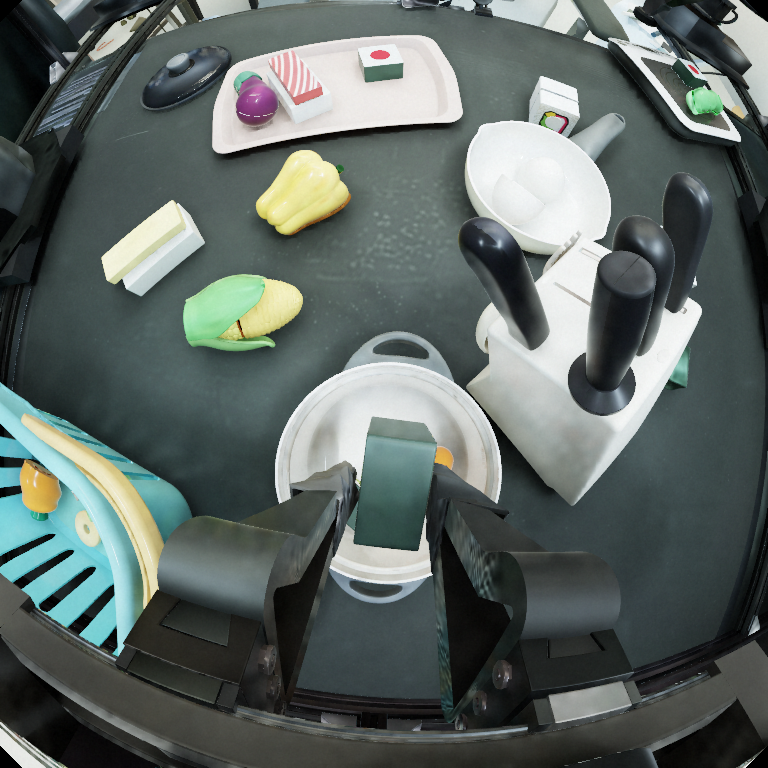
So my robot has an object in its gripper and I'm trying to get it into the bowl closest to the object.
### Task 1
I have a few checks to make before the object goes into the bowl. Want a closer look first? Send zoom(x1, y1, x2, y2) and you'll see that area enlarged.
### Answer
zoom(200, 210, 600, 610)
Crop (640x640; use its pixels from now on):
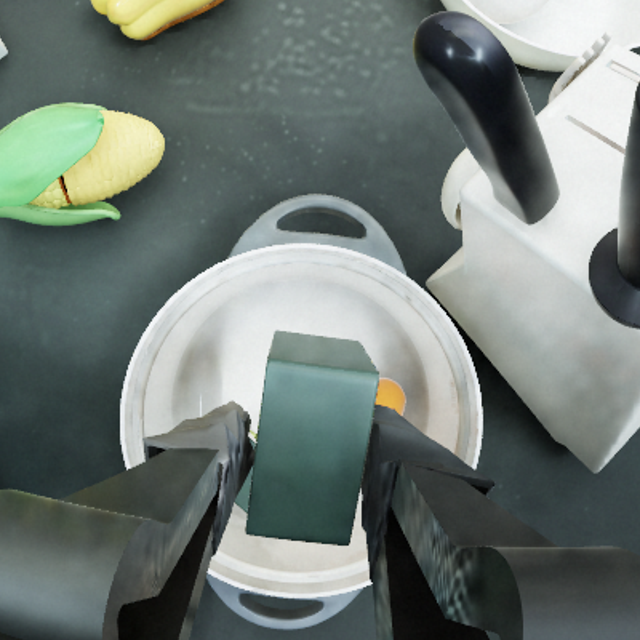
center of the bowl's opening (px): (301, 430)
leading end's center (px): (307, 406)
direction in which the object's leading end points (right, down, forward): [0.01, -0.06, 1.00]

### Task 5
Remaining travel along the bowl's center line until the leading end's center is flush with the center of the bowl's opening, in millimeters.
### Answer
Hard to tell from nearly end-on: probably 26 to 45 mm. A look from the side would settle it.
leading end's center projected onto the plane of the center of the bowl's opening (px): (305, 390)
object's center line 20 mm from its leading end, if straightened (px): (308, 419)

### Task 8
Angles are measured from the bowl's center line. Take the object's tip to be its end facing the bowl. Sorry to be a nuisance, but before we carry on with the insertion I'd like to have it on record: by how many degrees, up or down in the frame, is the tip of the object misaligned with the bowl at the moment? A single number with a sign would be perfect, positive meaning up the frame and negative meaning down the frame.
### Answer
+8°

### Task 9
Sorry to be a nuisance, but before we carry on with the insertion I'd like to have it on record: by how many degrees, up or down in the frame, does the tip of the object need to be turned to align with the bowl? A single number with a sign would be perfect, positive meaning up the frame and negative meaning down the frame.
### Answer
-8°

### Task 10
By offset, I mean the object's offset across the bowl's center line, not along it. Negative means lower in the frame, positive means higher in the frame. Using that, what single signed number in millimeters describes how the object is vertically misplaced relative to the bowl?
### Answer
+13 mm

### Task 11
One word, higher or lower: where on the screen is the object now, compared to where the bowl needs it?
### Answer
higher
